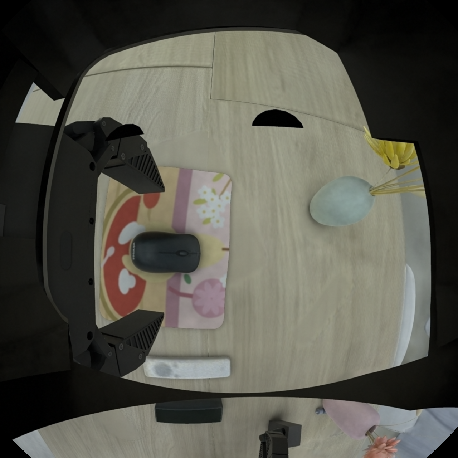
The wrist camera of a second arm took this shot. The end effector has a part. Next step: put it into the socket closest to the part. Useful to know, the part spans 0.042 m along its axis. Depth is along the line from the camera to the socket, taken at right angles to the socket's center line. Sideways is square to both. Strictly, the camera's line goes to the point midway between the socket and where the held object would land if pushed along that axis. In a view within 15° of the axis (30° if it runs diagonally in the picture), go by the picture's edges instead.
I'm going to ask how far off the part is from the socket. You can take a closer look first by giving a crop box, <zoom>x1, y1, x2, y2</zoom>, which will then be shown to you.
<zoom>210, 358, 310, 458</zoom>
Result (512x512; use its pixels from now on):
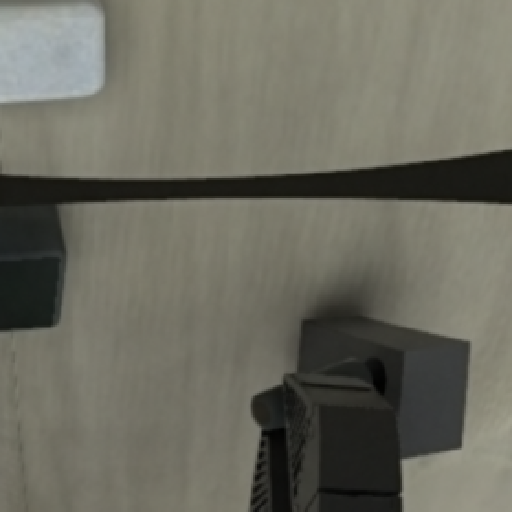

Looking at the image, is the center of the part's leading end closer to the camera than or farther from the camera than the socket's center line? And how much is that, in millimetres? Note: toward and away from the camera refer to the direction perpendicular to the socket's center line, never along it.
2.4 mm closer

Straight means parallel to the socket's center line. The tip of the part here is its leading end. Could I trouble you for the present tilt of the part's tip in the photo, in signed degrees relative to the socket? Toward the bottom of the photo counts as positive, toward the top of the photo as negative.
-11.5°

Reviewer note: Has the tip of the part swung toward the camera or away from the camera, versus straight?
The tip has swung 9.5° away from the camera.

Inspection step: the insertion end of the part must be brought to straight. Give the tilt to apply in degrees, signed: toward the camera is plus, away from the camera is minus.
9.5°
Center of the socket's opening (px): x=373, y=379
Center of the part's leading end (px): x=357, y=378
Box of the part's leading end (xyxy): [341, 357, 374, 399]
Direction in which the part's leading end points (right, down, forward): [0.89, 0.26, 0.38]
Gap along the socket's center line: 7.5 mm
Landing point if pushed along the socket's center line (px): x=376, y=376
